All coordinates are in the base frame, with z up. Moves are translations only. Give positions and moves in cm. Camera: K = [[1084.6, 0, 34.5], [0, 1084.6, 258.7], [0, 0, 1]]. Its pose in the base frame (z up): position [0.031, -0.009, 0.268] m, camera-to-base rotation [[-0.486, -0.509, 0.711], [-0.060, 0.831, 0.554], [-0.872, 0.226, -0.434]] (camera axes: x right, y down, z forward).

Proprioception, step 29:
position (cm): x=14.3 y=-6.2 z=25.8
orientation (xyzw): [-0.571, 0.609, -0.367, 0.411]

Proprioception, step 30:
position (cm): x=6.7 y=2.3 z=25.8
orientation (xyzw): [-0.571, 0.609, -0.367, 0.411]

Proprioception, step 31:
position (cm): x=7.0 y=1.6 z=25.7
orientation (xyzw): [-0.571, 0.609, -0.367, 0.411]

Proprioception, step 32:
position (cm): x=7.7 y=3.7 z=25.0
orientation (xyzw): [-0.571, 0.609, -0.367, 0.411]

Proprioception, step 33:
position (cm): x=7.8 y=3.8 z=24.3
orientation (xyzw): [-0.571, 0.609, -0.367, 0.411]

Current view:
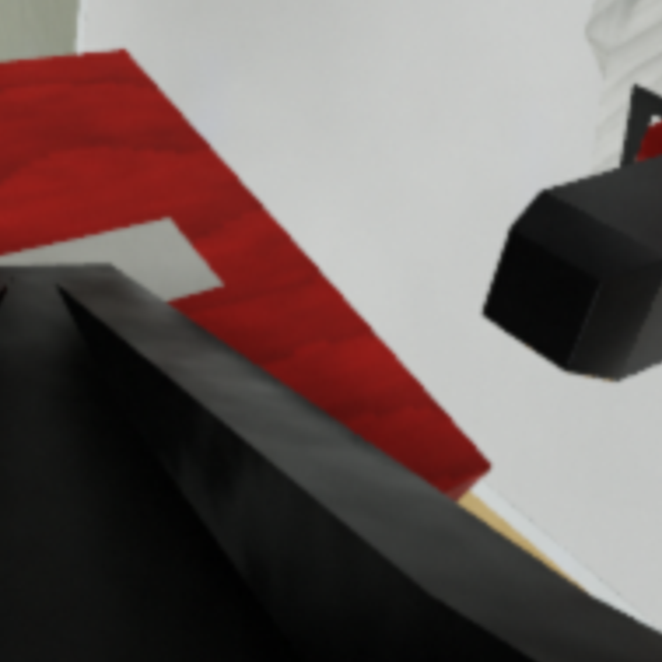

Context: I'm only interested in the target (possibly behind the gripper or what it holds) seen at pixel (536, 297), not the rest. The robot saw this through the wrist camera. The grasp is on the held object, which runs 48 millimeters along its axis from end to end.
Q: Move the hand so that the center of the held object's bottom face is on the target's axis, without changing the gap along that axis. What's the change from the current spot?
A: x=-0.7 y=0.1 z=0.0
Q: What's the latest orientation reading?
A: [-0.571, 0.609, -0.367, 0.411]
